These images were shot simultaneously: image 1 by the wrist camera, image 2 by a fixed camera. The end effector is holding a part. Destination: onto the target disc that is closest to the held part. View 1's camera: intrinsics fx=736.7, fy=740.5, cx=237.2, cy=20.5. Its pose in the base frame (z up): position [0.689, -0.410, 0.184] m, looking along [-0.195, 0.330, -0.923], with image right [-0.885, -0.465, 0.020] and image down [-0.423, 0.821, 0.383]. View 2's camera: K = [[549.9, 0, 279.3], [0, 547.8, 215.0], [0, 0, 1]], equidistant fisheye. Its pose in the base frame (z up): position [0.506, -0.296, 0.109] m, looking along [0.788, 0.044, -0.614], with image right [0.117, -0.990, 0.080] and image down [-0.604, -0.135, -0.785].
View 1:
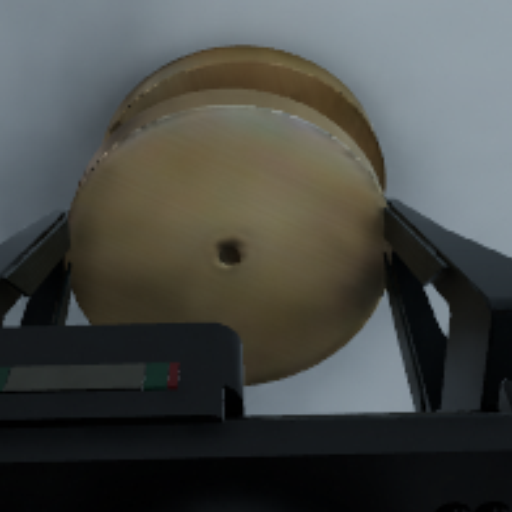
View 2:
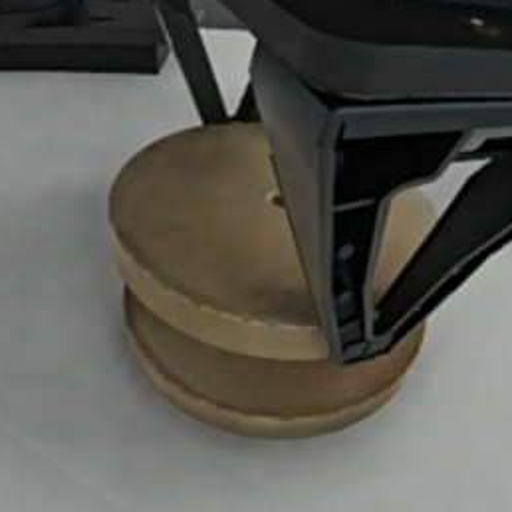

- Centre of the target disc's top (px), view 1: (241, 193)
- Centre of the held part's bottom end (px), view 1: (229, 233)
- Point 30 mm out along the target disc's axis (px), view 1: (243, 259)
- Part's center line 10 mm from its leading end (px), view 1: (229, 254)
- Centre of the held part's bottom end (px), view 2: (275, 231)
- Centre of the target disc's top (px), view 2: (277, 286)
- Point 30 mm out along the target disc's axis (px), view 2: (286, 205)
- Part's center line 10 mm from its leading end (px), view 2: (280, 202)
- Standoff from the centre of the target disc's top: 18.2 mm
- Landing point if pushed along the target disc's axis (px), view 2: (271, 278)
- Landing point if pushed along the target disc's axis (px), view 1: (228, 195)
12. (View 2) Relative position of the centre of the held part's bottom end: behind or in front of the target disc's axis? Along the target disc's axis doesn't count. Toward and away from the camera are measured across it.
Behind
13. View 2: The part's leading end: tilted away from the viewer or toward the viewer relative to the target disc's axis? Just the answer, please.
Toward
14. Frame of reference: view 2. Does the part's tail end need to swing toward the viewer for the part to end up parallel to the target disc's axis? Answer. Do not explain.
Yes
